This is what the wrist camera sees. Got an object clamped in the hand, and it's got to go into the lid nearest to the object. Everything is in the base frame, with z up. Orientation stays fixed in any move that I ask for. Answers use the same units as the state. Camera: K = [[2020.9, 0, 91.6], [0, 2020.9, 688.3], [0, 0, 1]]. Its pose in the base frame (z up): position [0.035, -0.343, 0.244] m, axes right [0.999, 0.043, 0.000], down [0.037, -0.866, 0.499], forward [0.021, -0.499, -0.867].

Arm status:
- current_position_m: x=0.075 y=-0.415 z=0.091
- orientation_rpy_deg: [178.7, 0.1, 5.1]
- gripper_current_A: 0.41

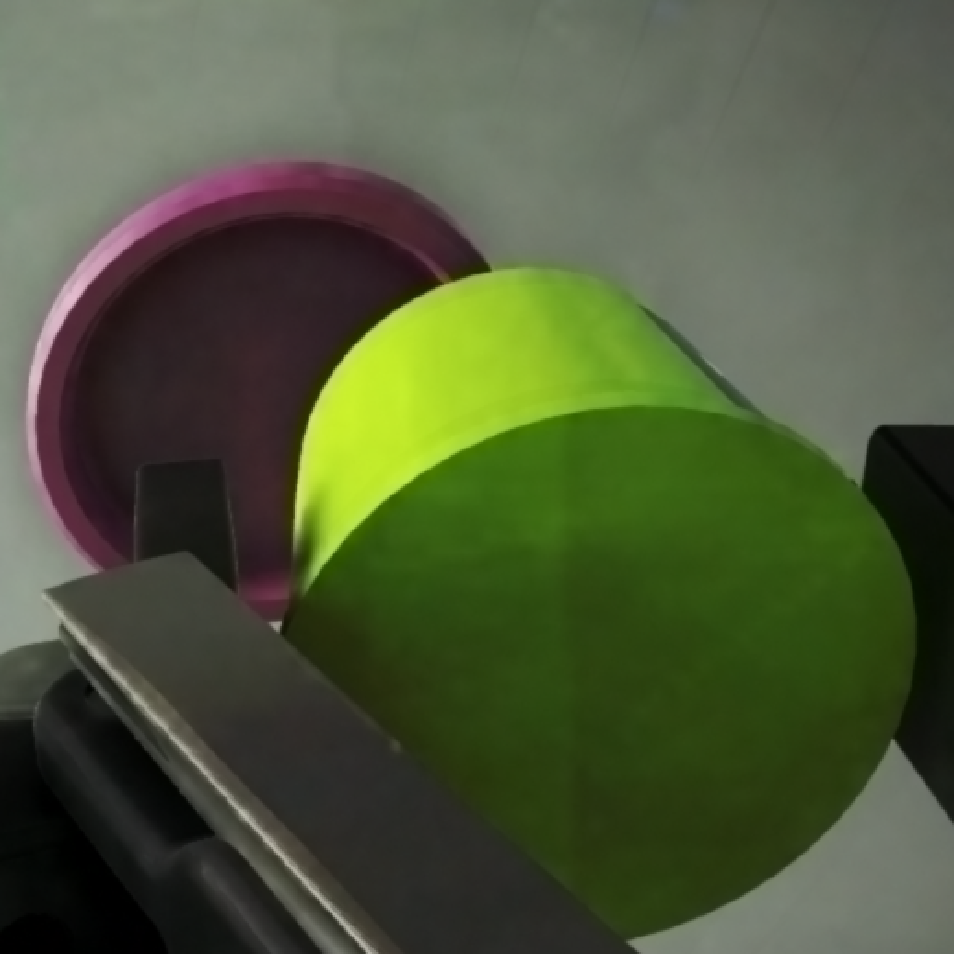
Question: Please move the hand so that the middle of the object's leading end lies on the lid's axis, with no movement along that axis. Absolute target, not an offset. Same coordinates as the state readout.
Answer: x=0.056 y=-0.419 z=0.091
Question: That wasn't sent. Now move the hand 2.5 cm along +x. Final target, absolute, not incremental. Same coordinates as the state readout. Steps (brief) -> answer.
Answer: Now at x=0.075 y=-0.415 z=0.091
Move by x=0.025 y=0.000 z=0.000
x: 0.075 + 0.025 = 0.100
y: -0.415 + 0.000 = -0.415
z: 0.091 + 0.000 = 0.091
=> x=0.100 y=-0.415 z=0.091
